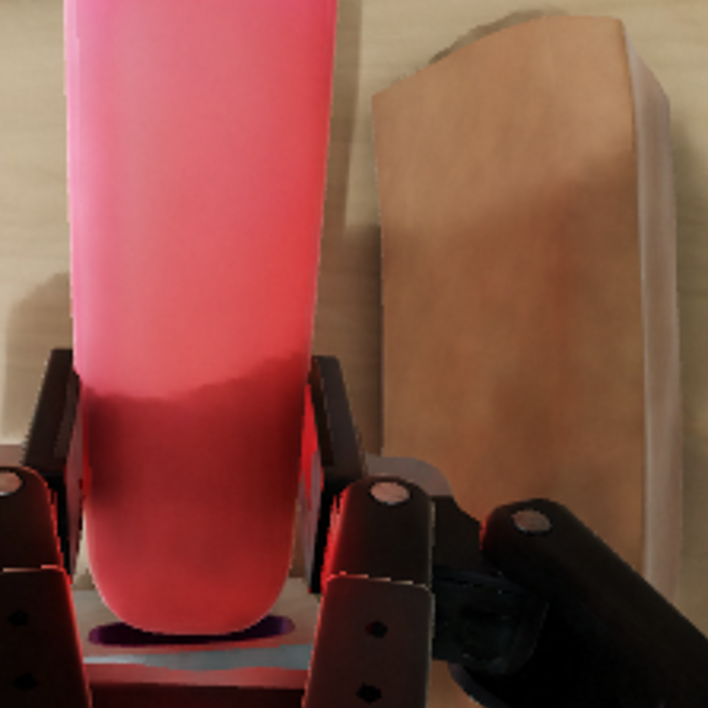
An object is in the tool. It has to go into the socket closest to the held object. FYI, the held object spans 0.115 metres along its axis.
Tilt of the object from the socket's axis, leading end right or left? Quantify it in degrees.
left, 4°
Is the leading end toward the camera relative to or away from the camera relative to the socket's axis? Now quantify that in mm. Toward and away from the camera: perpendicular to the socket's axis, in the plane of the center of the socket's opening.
Hard to tell from this view: somewhere between 15.0 mm toward and 4.0 mm toward. A closer look or another angle would help.
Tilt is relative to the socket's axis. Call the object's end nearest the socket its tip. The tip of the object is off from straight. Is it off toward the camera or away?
away
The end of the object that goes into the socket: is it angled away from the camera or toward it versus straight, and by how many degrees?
Away from the camera, 19°
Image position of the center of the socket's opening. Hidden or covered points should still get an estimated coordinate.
(191, 630)
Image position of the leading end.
(189, 620)
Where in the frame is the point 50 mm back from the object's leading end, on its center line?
(197, 359)
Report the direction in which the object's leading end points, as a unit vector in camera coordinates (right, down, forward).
[-0.01, 0.94, 0.34]
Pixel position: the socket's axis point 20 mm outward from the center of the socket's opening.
(186, 527)
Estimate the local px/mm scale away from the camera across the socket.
1.3
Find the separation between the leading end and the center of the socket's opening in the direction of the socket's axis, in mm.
3.6 mm
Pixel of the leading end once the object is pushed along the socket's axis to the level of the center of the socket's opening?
(190, 639)
